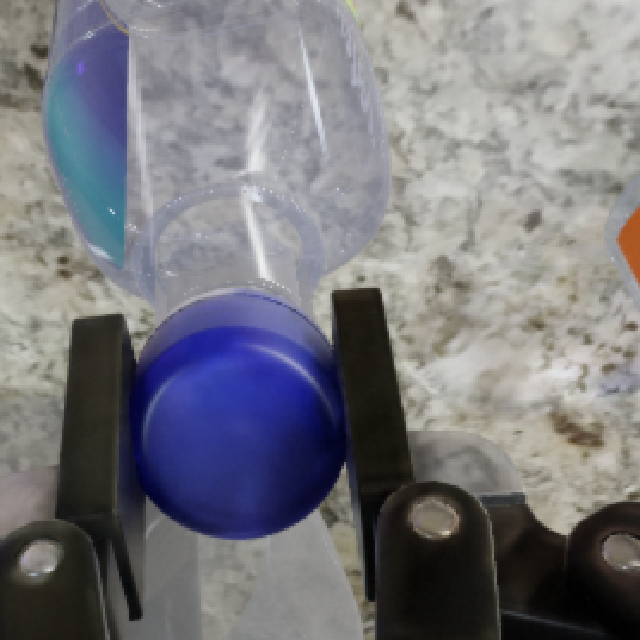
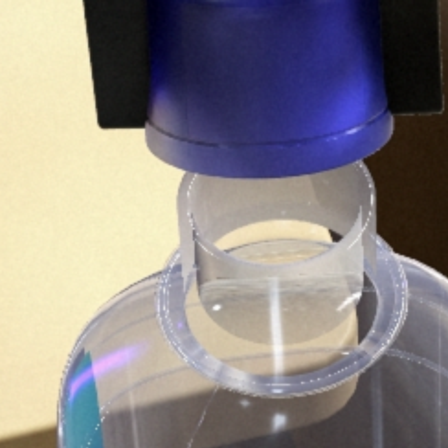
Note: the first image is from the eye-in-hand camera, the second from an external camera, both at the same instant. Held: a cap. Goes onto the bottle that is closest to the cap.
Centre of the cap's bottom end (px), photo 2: x=269, y=134

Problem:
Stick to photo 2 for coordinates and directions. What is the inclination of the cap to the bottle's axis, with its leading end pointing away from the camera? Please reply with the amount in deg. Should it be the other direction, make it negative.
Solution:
-26.7

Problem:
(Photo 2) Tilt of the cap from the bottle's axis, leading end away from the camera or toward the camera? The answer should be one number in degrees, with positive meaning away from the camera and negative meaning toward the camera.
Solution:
-26.7
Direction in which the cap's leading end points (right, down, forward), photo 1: [0.05, -0.20, 0.98]

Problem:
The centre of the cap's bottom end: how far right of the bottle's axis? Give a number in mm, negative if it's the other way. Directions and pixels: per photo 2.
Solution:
-0.4
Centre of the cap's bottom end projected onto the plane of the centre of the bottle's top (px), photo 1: x=233, y=336
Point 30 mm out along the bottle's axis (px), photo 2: x=267, y=32
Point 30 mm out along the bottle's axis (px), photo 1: x=249, y=483
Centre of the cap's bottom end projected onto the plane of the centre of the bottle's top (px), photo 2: x=272, y=196

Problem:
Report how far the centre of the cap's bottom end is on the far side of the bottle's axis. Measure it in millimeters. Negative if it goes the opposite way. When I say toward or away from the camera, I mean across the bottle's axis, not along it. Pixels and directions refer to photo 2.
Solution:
0.5

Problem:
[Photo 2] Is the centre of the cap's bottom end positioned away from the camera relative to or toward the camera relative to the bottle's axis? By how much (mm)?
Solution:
Away, 0.5 mm
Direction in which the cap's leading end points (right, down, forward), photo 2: [0.07, 0.91, 0.40]
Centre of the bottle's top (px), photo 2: x=276, y=199
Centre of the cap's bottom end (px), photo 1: x=237, y=387
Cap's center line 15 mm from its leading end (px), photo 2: x=263, y=20
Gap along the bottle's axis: 11.4 mm
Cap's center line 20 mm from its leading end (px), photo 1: x=236, y=433
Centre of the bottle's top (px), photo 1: x=236, y=338

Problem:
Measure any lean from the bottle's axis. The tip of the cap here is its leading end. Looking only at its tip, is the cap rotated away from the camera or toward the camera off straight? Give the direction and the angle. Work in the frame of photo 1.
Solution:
Away from the camera, 26.6°

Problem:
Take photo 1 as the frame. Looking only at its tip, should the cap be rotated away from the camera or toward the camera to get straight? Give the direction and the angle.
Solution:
Toward the camera, 26.6°
